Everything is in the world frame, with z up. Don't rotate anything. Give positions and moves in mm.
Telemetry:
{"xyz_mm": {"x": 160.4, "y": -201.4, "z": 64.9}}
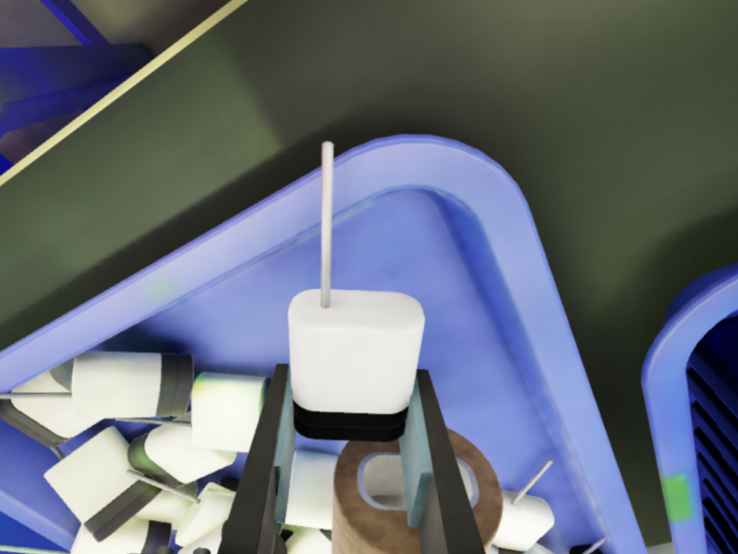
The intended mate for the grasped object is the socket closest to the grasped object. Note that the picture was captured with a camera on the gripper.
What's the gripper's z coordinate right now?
64.9
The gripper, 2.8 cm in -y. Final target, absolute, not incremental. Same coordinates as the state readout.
{"x": 160.4, "y": -229.4, "z": 64.9}
